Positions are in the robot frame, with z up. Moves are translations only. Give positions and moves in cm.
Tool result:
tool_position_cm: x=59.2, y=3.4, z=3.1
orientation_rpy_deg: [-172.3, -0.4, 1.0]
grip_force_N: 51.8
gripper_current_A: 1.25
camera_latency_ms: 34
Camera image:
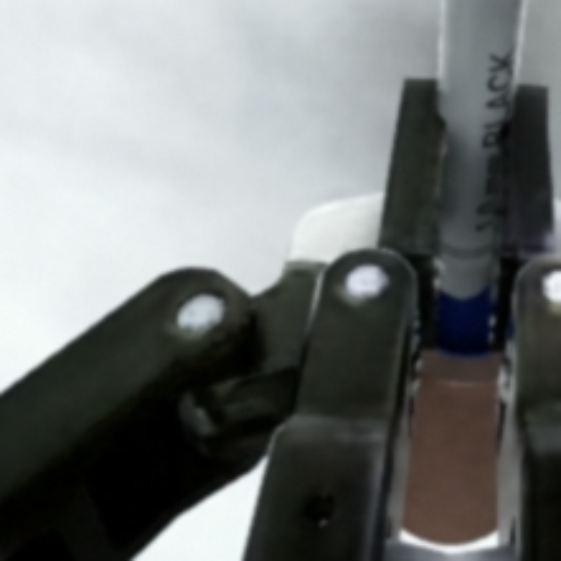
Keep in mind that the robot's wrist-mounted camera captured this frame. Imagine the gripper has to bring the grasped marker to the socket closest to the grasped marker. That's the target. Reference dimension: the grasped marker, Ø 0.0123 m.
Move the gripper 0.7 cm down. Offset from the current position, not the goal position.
x=0.0, y=0.0, z=-0.7
